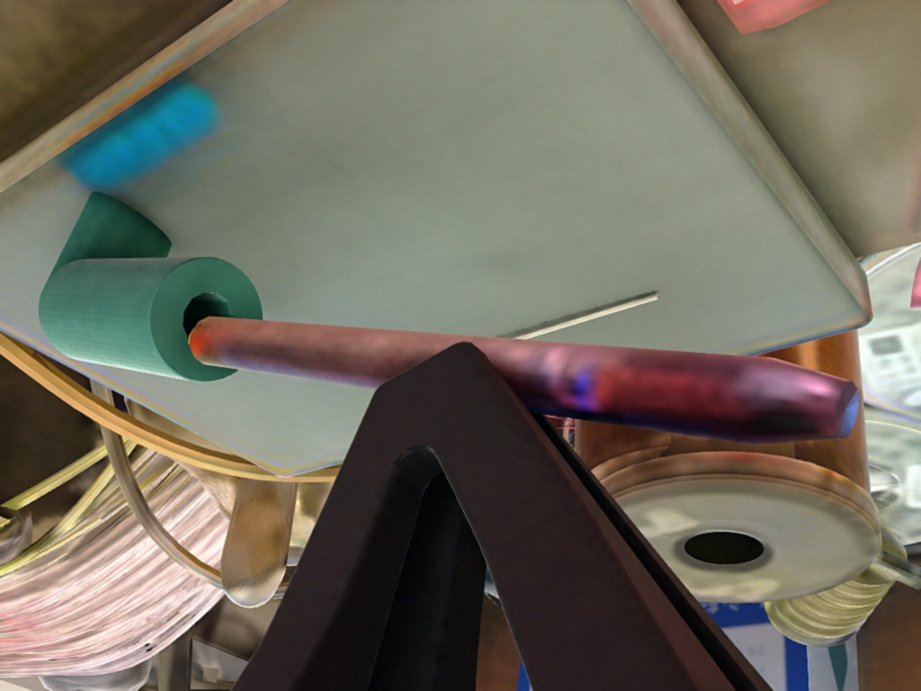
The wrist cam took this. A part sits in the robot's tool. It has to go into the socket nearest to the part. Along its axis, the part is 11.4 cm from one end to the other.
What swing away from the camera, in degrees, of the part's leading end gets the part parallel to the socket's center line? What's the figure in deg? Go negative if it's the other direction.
1

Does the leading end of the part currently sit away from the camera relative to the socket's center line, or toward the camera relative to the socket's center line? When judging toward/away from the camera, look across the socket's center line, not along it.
toward

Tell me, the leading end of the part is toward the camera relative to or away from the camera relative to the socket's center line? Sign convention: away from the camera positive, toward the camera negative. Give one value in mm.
-3.1

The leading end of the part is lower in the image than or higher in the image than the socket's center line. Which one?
lower

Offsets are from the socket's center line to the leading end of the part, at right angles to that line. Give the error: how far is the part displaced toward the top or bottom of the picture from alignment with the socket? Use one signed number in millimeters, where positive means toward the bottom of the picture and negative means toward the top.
+3.6 mm
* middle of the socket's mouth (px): [209, 320]
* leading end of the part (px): [202, 339]
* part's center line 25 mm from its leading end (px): [282, 348]
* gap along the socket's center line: 4.1 mm
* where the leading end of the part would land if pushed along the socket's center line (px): [191, 338]
